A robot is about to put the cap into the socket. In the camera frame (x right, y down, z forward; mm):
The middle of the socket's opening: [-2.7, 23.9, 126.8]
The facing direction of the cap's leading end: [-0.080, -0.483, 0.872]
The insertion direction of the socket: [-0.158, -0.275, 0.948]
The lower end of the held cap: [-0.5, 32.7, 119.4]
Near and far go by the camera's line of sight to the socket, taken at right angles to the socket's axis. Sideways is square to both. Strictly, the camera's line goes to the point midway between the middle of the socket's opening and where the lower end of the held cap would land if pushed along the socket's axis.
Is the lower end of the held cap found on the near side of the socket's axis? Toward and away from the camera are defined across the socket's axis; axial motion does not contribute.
no
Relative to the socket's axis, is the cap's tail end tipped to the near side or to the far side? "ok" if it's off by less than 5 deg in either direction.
far side
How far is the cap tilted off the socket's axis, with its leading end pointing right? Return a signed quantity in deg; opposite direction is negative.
7
